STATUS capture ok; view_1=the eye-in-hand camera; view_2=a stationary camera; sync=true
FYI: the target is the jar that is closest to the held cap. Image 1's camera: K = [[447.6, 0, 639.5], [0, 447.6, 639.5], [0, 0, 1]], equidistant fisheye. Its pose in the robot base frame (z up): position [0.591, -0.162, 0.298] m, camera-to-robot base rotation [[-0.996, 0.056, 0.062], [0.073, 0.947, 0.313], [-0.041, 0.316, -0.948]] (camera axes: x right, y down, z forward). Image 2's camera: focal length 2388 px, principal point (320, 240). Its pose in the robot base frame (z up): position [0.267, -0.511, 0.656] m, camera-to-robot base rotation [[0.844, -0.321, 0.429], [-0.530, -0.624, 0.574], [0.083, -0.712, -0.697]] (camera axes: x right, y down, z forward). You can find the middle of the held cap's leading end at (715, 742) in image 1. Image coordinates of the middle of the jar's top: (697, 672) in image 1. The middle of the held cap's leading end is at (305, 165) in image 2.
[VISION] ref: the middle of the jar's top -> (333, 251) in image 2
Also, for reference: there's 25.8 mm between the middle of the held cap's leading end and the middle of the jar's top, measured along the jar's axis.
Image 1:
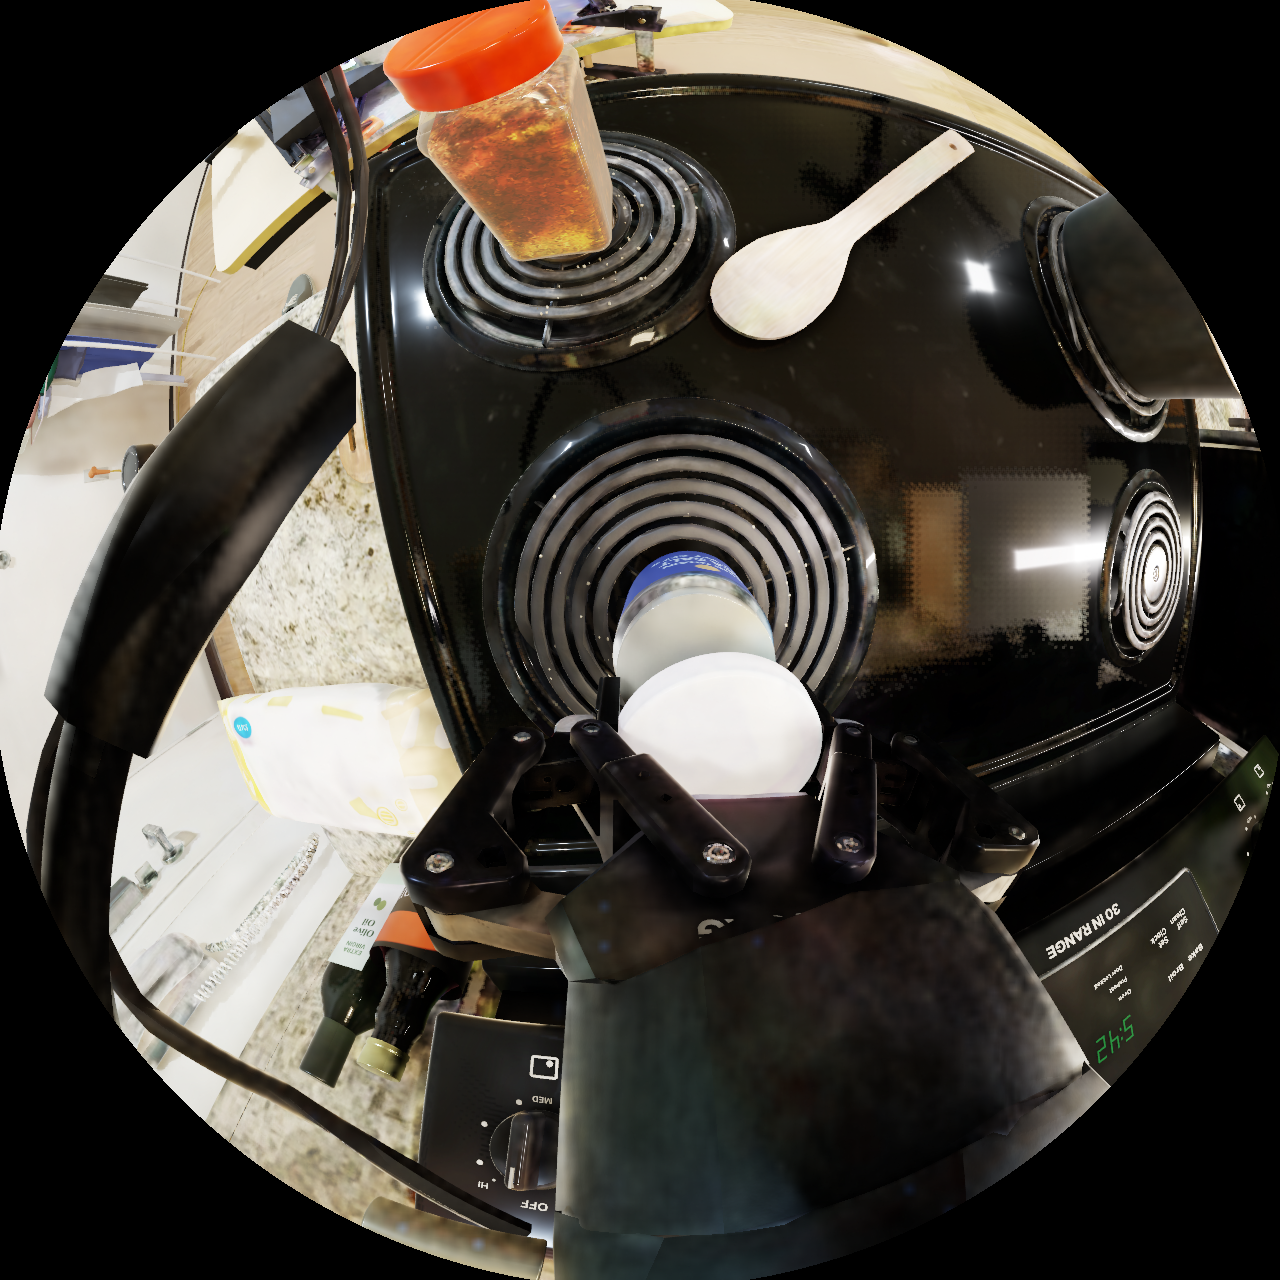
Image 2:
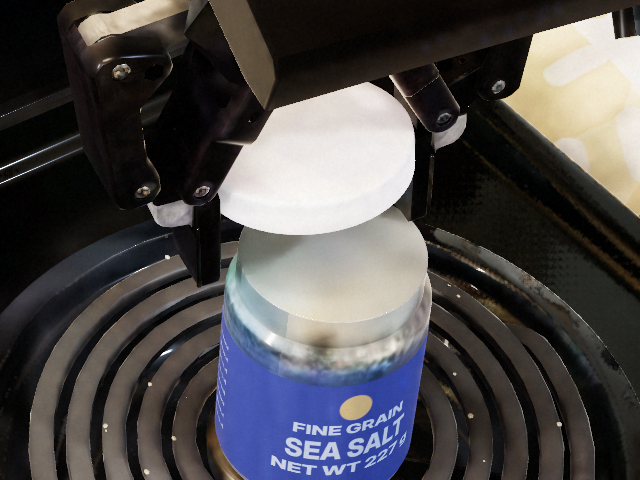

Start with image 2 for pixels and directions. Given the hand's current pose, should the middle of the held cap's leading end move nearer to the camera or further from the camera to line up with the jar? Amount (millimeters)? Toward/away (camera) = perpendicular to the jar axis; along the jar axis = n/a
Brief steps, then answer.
Image 2: leading end at (305, 165), jar at (333, 251)
Image 1: leading end at (715, 742), jar at (697, 672)
Let g be the gap along the axis, d the offset away from image 2's camera, and s the offset to the right in image 2
s ≈ -11.3 mm
In image 2 it looks 24.6 mm out along the axis: 0.71 g + 0.7 d + 0.01 s = 24.6
In image 1 it looks 1.5 mm across the axis (right is positive): -0.71 d - 0.7 s = 1.5
Solving: g = 25.9 mm, d = 9.0 mm
Answer: 9.0 mm nearer
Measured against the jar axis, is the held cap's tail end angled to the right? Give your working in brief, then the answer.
Leading end at (305, 165)
10 mm back along its center line: (304, 138)
If it were straight, that would be at (308, 140)
The difference has a component of 4.0 px to the left
At about 3.38 px/mm, that's 4.0 / 3.38 = 1.2 mm
Its tail end leans asin(1.2 / 10) = 7° that way, so its leading end points to the right
Answer: no
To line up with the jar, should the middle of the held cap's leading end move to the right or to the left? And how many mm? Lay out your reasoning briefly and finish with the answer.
Leading end at (305, 165), jar at (333, 251)
Gap along the axis ≈ 25.8 mm
Pushed straight on, it lands at (298, 227)
Its miss has a component of 37.0 px to the left
Scale that way ≈ 3.28 px/mm
Offset = 37.0 / 3.28 = 11.3 mm
Answer: 11.3 mm right
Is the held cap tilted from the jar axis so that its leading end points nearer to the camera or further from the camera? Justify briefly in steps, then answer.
If it were straight, the held cap would be seen about 48° from end-on
It's seen about 52° from end-on
Its tail end leans 52 - 48 = 4° further from the camera, so its leading end points nearer to the camera
Answer: nearer
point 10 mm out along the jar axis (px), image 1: (699, 684)
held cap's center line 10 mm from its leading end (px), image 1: (720, 762)
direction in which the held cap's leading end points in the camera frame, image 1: [-0.02, -0.43, 0.90]
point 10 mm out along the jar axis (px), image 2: (336, 228)
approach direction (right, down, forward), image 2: [-0.08, 0.71, 0.70]
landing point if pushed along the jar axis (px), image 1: (707, 706)
